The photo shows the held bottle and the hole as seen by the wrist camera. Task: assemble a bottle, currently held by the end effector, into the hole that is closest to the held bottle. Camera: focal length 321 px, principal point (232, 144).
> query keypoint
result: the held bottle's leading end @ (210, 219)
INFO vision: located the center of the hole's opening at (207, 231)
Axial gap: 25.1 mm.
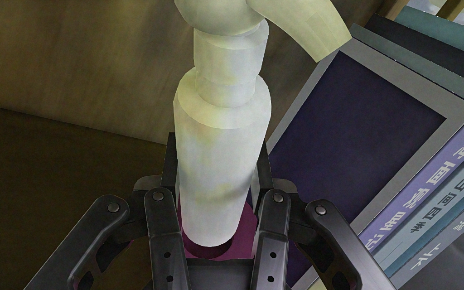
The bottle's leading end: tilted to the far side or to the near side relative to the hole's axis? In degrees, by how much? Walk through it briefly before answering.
Leading end at (210, 219)
50 mm back along its center line: (214, 187)
If it were straight, that would be at (215, 188)
The difference has a component of 0.9 px to the far side
At about 1.48 px/mm, that's 0.9 / 1.48 = 0.6 mm
Its back end leans asin(0.6 / 50) = 1° that way, so its leading end points to the near side
Final answer: 1 degree to the near side
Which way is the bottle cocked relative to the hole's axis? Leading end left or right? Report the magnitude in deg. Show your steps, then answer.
Leading end at (210, 219)
50 mm back along its center line: (214, 187)
If it were straight, that would be at (215, 188)
The difference has a component of 1.4 px left
At about 1.65 px/mm, that's 1.4 / 1.65 = 0.8 mm
Its back end leans asin(0.8 / 50) = 1° that way, so its leading end points right
Final answer: 1 degree right
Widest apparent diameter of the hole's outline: 54 px
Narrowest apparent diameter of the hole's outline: 52 px
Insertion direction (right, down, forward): [-0.12, 0.56, 0.82]
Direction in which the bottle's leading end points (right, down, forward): [-0.10, 0.58, 0.81]
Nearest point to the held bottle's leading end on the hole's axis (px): (209, 220)
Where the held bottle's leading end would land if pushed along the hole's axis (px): (208, 230)
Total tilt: 1 degree
